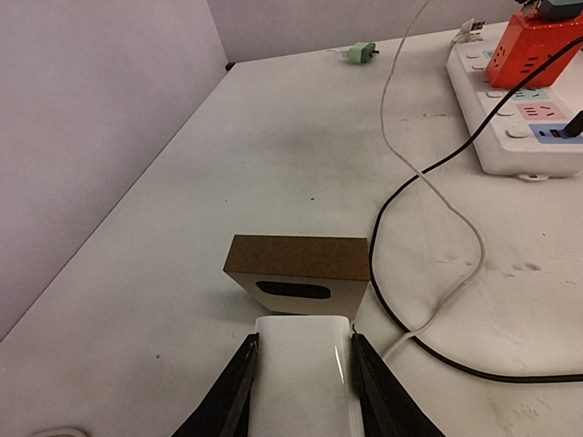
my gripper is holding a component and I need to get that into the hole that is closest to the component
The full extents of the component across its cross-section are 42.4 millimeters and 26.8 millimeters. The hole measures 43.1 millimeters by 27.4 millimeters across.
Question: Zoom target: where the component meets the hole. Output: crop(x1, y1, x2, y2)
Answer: crop(230, 187, 480, 437)
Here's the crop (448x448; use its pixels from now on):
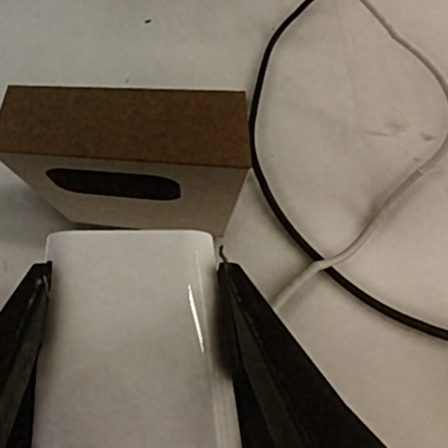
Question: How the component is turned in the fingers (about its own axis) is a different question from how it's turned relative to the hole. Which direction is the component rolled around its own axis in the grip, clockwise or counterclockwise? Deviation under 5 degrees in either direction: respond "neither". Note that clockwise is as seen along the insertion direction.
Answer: neither
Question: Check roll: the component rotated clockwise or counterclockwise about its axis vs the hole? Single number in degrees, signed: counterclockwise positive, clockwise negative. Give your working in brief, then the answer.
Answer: Across its leading end, its midline runs from (52, 242) to (209, 241)
Matched to the hole, that would run from (53, 243) to (209, 239)
So it's rolled about 4° clockwise
=> -4
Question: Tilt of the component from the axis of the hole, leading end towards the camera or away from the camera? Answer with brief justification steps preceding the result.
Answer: If it were straight, the component would be seen about 82° from end-on
It's seen about 79° from end-on
Its tail end leans 82 - 79 = 3° towards the camera, so its leading end points away from the camera
=> away
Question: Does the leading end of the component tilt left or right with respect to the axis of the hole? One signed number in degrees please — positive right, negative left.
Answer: -7
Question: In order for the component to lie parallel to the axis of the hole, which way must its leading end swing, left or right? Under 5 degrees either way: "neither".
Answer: right
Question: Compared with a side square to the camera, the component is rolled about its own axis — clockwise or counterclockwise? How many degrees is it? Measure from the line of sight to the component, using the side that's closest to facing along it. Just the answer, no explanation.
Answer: counterclockwise, 3 degrees
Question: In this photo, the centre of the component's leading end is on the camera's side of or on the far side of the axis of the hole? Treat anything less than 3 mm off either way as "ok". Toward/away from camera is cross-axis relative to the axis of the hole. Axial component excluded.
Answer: camera's side
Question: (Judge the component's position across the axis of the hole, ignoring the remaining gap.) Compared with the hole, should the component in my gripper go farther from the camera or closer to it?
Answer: It should go farther from the camera.
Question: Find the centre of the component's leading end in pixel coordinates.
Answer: (129, 241)
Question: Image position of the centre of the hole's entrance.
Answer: (113, 185)
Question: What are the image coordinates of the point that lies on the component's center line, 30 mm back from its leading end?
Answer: (132, 391)
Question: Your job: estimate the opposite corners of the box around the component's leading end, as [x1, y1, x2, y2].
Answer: [47, 229, 211, 251]
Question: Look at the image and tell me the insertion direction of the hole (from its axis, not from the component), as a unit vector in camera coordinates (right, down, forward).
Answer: [0.13, -0.82, 0.56]
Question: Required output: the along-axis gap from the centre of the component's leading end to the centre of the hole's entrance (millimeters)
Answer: 17.6 mm
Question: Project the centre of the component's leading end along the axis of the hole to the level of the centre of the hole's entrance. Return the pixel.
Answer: (135, 176)
